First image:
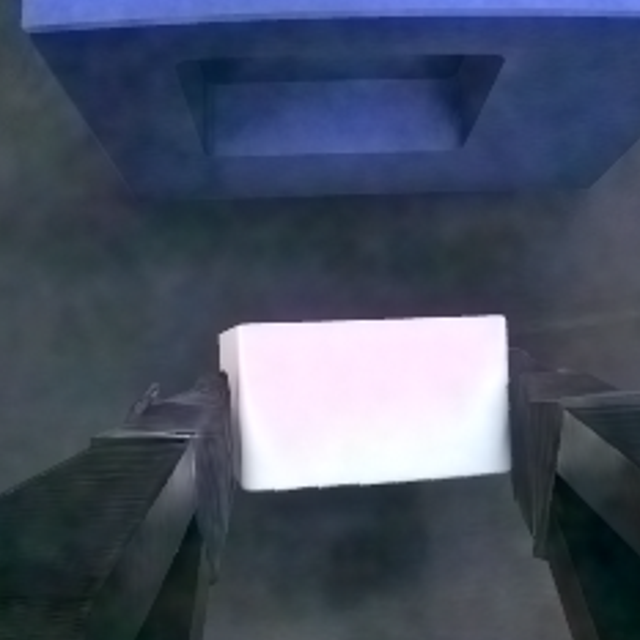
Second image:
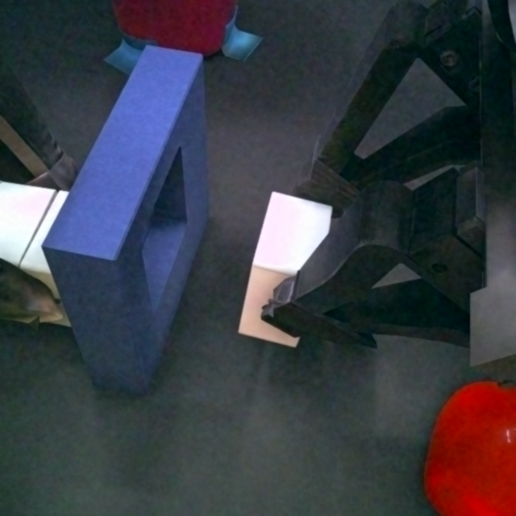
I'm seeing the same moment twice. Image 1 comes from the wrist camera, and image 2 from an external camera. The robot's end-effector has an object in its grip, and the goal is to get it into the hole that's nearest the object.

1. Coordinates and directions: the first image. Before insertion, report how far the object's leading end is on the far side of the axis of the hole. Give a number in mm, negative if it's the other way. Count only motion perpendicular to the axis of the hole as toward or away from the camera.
8.6
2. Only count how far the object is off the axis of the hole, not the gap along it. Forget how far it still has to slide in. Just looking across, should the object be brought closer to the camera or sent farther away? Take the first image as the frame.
closer
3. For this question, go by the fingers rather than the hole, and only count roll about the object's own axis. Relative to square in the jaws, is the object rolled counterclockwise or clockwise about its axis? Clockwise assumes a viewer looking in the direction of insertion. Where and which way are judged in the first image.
clockwise
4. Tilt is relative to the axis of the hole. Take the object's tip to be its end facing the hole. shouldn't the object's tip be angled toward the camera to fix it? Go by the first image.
no
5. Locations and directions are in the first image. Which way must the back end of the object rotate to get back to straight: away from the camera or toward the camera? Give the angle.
Toward the camera, 5.0°
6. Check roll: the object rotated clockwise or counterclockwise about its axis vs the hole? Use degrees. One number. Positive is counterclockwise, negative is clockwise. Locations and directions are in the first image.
-8.4
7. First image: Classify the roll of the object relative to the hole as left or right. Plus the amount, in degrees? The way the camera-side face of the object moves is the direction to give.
8.4° right
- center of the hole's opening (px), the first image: [337, 110]
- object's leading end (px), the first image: [350, 325]
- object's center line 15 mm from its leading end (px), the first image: [354, 426]
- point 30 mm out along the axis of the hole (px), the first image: [346, 314]
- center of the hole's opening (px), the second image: [166, 231]
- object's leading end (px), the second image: [255, 261]
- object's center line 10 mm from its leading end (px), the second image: [283, 268]
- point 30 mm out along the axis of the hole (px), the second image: [253, 248]
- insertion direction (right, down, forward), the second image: [-0.98, -0.19, 0.10]
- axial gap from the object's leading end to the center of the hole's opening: 30.5 mm
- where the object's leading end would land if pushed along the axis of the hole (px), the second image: [169, 245]
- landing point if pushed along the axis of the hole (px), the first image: [342, 128]
